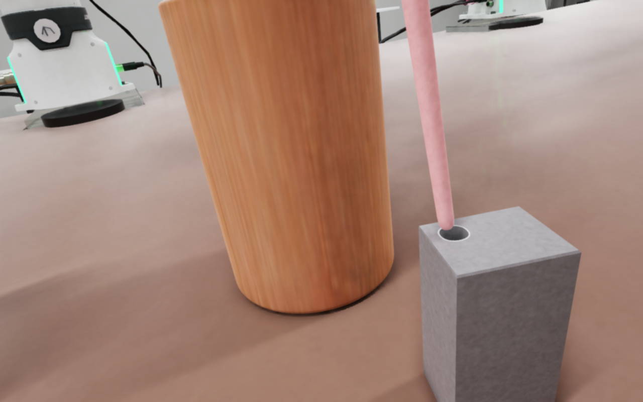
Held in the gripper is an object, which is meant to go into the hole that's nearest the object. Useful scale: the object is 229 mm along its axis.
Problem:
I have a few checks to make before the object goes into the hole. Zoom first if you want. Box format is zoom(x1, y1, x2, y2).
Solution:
zoom(370, 120, 500, 250)
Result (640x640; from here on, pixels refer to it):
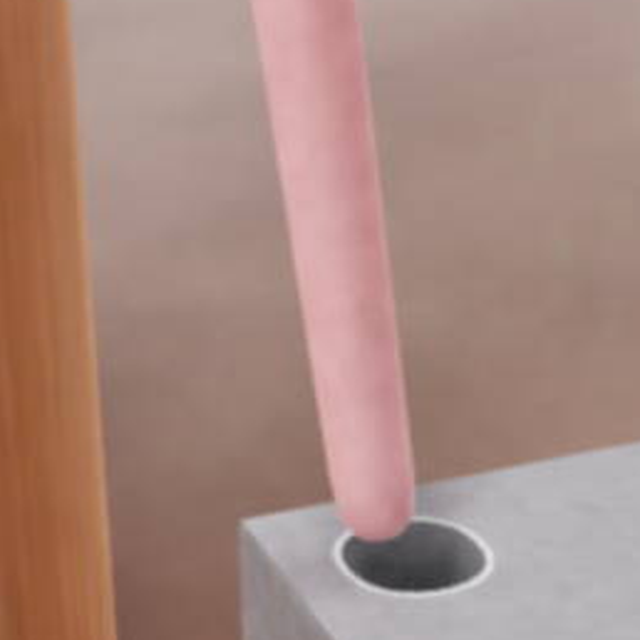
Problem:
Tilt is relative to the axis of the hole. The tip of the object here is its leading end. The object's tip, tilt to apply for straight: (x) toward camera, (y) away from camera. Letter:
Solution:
y
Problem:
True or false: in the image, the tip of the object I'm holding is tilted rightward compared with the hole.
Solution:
True
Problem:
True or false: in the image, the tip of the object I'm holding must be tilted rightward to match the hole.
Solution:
False
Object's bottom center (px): [380, 537]
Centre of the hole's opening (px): [412, 555]
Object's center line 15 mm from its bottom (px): [343, 280]
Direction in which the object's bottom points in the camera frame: [0.23, 0.91, 0.34]
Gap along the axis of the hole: 0.9 mm
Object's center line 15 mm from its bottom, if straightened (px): [380, 285]
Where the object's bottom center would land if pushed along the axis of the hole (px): [380, 551]
